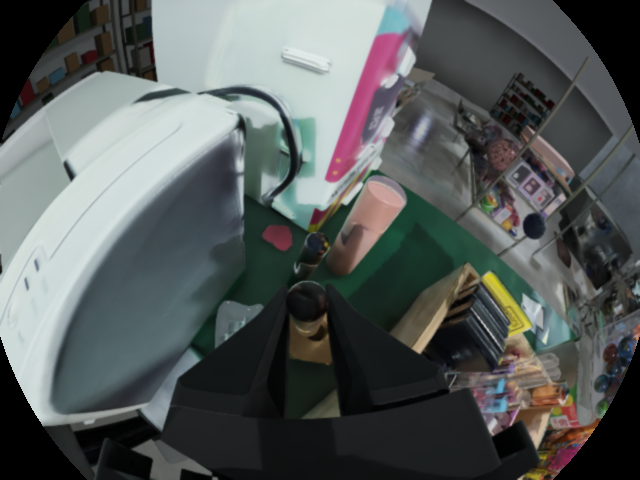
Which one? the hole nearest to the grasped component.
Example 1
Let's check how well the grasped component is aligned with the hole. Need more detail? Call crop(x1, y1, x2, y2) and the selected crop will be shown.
crop(270, 290, 370, 390)
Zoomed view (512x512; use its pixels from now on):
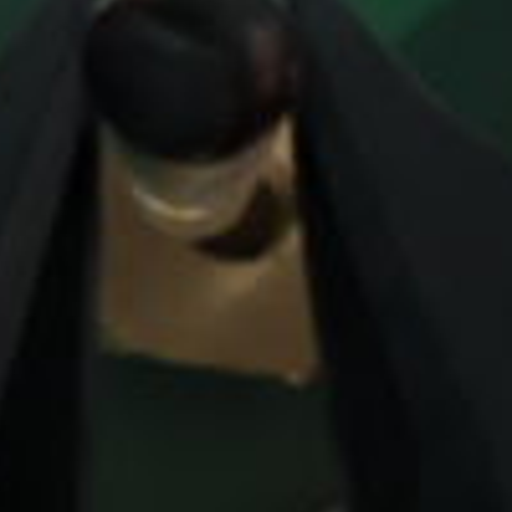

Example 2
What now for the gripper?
Tilt the grasped component's tail end 8.8 degrees to the right and 3.0 degrees toward the top of the picture, pivoting on its leading end. Shift the grasped component 12 mm to the right. Then slide it straight in.
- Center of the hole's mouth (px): (236, 200)
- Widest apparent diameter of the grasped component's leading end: 118 px
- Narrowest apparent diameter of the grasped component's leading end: 113 px
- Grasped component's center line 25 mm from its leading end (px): (191, 162)
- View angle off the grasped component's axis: 6.7 degrees
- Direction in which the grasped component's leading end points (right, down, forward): [-0.05, 0.47, 0.88]

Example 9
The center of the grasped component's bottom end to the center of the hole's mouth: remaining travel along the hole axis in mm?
Hard to tell when looking along the axis: probably 10 to 34 mm. A look from the side would settle it.
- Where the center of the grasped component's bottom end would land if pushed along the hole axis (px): (174, 200)
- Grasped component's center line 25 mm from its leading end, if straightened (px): (217, 154)
